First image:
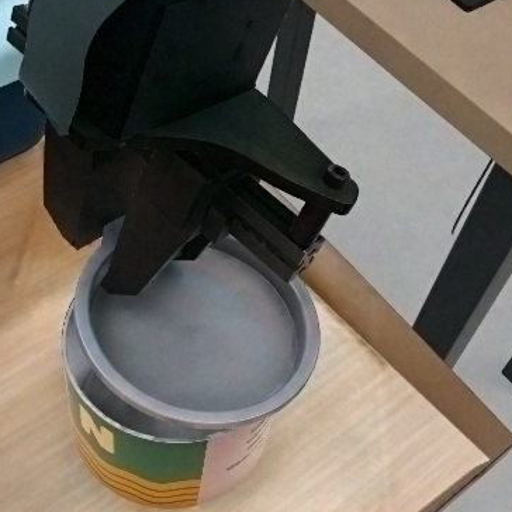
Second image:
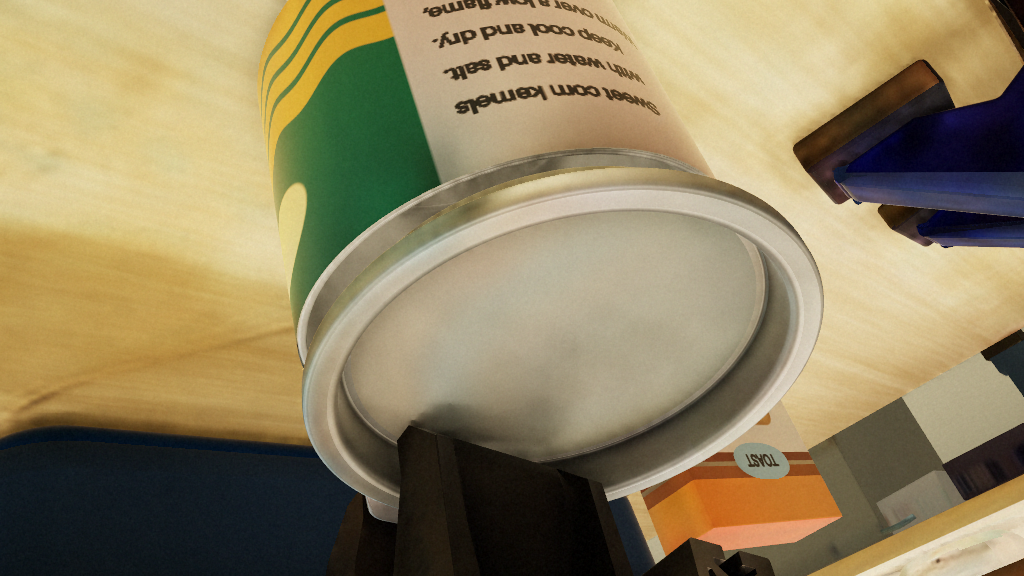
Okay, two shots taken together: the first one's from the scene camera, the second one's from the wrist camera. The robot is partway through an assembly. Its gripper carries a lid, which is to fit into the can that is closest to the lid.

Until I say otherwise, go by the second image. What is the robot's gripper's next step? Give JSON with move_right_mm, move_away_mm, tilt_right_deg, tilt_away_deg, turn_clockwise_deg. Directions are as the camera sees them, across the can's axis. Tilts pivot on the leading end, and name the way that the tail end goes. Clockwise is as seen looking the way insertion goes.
{"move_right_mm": -2.8, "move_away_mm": 4.1, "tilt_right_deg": 3, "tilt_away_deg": 9, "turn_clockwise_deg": 0}
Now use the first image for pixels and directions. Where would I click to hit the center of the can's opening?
[177, 336]
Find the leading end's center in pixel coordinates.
[194, 330]
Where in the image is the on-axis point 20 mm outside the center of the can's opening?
[180, 297]
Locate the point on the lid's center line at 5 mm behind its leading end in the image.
[198, 320]
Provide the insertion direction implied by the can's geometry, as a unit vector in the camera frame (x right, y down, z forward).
[-0.10, 0.57, 0.82]
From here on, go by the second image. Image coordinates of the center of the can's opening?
[524, 311]
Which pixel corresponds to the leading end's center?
[555, 337]
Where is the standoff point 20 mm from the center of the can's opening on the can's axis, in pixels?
[568, 434]
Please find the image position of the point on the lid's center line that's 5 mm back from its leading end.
[564, 367]
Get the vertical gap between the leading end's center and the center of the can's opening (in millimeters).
8.0
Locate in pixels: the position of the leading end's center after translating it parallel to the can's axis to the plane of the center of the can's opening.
[538, 290]
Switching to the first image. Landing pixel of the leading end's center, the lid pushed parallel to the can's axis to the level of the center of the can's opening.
[192, 345]
